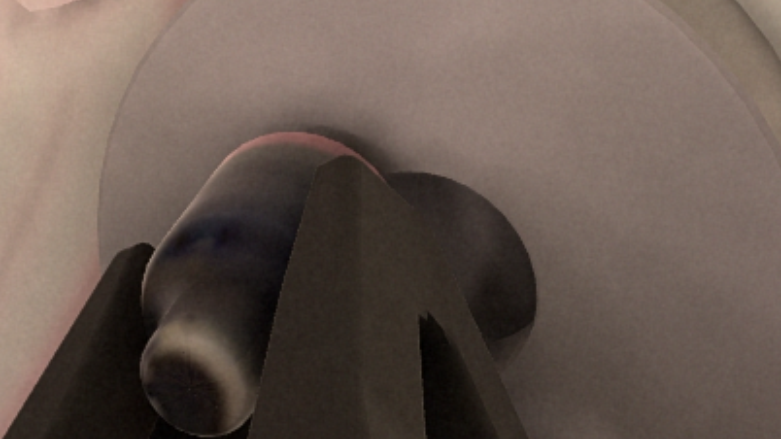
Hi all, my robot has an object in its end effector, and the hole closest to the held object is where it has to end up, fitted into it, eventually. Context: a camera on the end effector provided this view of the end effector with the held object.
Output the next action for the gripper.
Tilt the object's back end 5.0° left and 3.2° up in the image, pivoting on its leading end. Shift the object 1.10 cm right and 0.52 cm down in the image. Then slide it straight in.
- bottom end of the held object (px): (303, 230)
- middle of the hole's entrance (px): (421, 283)
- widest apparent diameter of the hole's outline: 237 px
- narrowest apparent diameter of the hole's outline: 205 px
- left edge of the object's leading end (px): (203, 220)
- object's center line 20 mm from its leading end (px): (238, 322)
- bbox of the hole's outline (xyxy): [314, 171, 536, 393]
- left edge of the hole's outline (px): (313, 266)
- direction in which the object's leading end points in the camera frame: [0.30, -0.21, 0.93]
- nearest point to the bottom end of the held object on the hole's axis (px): (410, 298)
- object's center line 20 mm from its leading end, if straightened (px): (219, 307)
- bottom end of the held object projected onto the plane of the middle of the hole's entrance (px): (317, 218)
